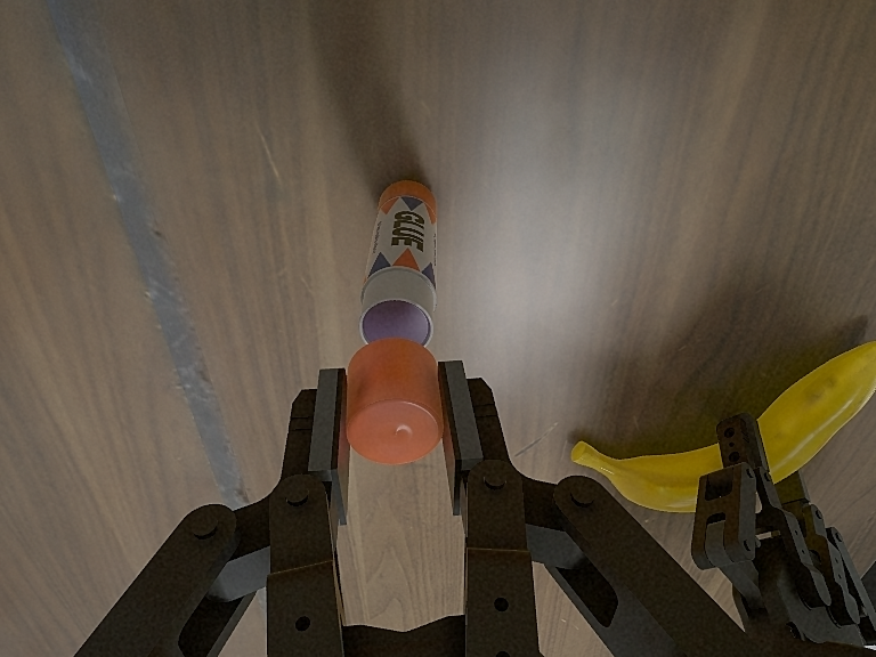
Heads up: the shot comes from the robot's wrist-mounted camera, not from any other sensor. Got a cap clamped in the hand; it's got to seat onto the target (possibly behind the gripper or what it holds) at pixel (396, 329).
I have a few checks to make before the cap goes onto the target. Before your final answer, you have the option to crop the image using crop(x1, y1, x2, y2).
crop(240, 210, 490, 460)
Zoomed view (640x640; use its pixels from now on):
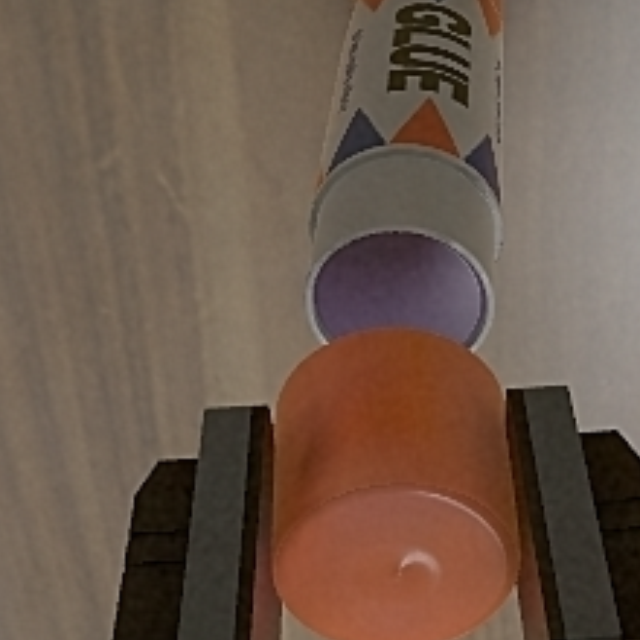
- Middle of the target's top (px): (399, 305)
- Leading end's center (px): (391, 418)
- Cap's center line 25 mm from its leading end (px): (397, 575)
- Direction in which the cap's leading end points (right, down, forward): [-0.09, -0.59, 0.80]
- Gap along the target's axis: 21.8 mm
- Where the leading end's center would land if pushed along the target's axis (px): (401, 308)

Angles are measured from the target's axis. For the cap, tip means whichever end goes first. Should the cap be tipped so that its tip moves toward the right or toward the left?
Its tip should move toward the right.

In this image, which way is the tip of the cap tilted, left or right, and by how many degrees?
Left, 5 degrees
